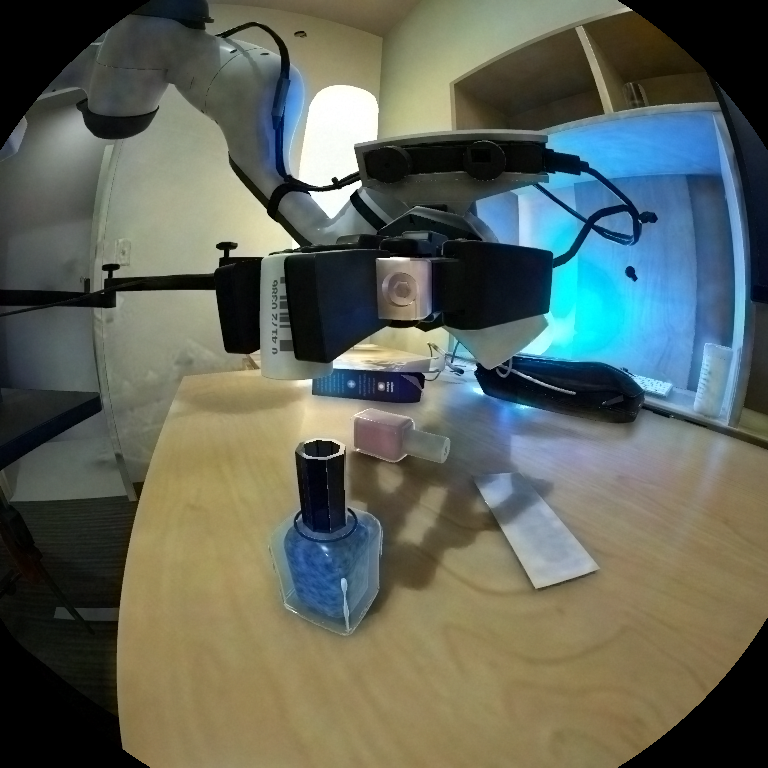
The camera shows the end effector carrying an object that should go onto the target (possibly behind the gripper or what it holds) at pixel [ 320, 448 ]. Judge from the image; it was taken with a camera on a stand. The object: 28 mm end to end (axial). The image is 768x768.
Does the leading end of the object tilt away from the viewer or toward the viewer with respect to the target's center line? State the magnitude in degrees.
1 degree away

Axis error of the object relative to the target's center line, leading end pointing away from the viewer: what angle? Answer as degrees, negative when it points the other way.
+1

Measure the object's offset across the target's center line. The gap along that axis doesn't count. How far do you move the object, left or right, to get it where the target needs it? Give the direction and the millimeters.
5.2 mm right

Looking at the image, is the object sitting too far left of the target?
Yes
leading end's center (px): (297, 372)
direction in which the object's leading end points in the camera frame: [-0.03, 0.97, 0.24]
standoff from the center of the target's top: 20.1 mm
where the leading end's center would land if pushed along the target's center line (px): (300, 447)
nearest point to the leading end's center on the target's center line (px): (318, 372)
